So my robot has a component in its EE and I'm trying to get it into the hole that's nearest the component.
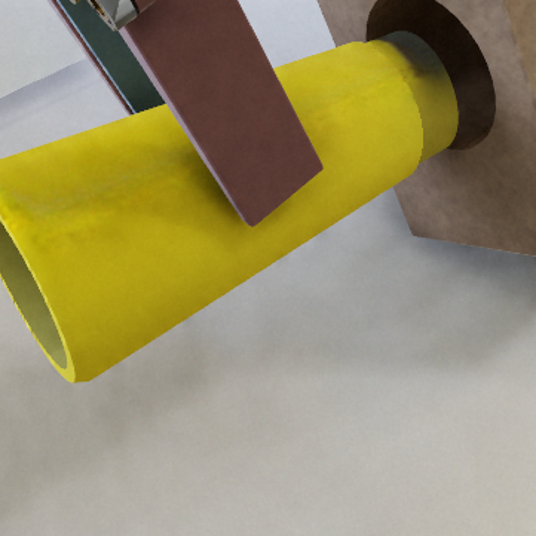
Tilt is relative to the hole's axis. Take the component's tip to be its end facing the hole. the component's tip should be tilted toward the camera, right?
no
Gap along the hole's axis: 5.4 mm
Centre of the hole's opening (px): (428, 73)
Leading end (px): (417, 92)
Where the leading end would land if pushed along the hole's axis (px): (432, 81)
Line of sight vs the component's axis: 59°
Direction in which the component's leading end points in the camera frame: [0.83, -0.46, 0.32]
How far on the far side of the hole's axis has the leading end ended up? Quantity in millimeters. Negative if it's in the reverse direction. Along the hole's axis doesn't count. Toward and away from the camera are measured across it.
0.7
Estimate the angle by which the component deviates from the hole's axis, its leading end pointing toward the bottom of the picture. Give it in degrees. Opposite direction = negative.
9
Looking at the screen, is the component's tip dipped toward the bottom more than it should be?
Yes
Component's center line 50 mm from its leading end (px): (253, 170)
